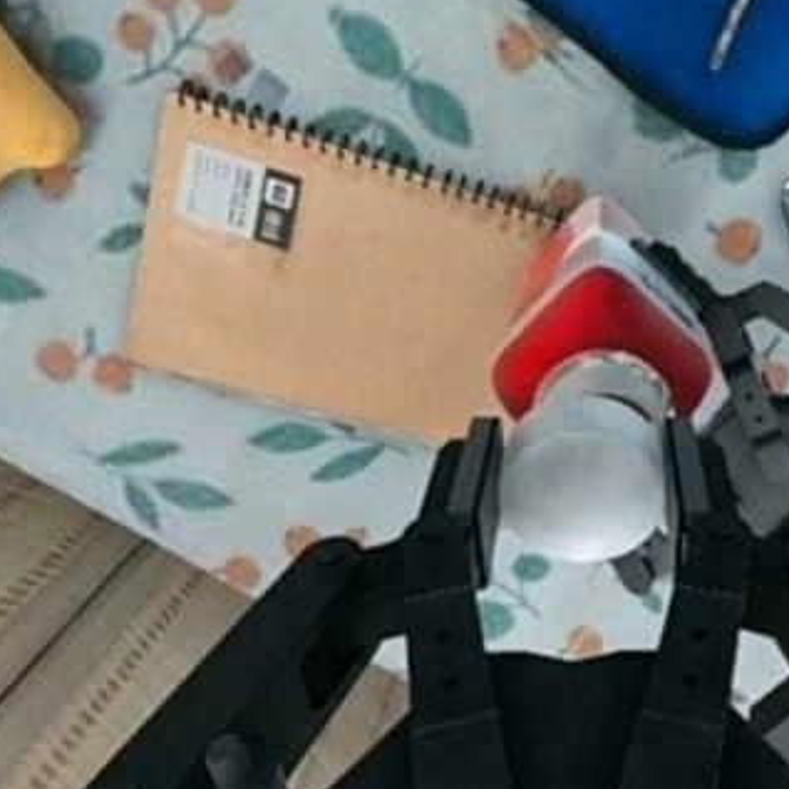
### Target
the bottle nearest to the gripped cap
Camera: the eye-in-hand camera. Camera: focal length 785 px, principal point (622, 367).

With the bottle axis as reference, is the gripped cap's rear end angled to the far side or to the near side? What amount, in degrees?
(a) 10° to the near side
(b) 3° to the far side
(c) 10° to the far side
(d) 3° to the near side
c
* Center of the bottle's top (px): (603, 445)
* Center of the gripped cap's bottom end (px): (583, 460)
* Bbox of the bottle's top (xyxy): [541, 388, 665, 498]
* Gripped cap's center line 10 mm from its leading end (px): (582, 485)
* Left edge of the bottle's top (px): (540, 445)
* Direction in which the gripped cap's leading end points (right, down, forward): [-0.02, -0.52, 0.85]
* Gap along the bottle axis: 8 mm
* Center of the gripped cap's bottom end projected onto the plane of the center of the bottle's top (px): (584, 447)
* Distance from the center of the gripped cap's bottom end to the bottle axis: 5 mm
